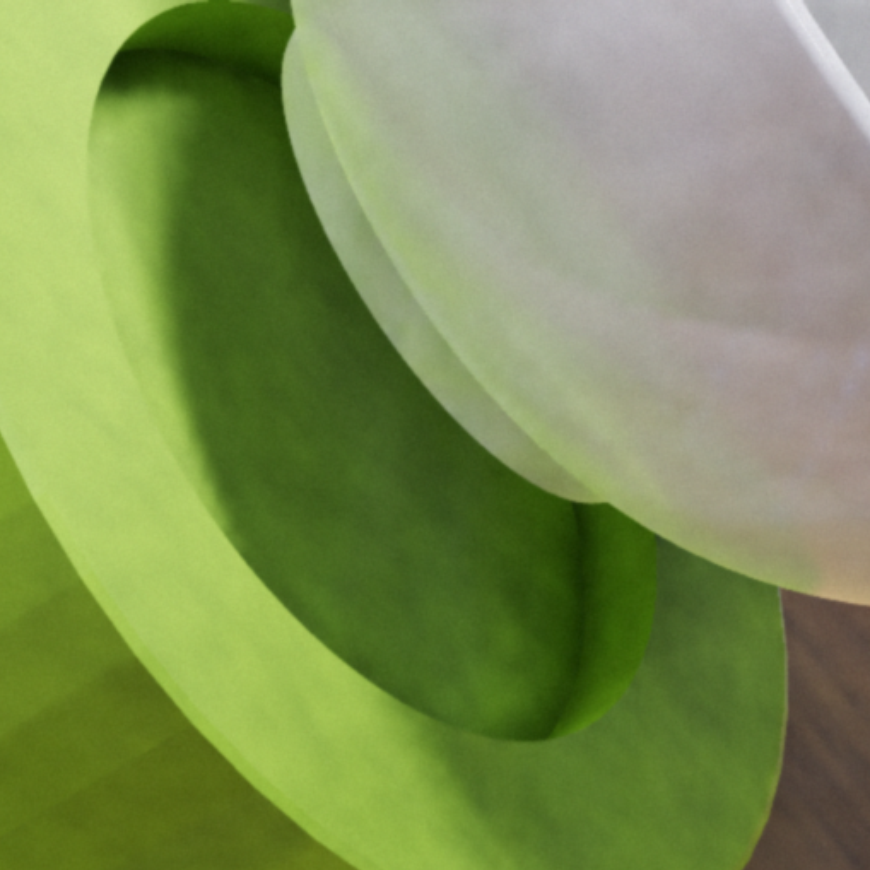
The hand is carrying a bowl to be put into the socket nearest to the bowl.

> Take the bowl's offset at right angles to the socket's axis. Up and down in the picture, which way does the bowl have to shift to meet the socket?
Down
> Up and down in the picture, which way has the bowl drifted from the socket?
Up
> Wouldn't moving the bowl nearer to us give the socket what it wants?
Yes
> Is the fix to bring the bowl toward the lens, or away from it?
Toward the lens, 17 mm.
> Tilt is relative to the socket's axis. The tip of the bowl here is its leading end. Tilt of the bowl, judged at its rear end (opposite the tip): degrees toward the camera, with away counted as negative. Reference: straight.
-8°
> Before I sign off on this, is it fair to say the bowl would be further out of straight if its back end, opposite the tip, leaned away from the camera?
Yes
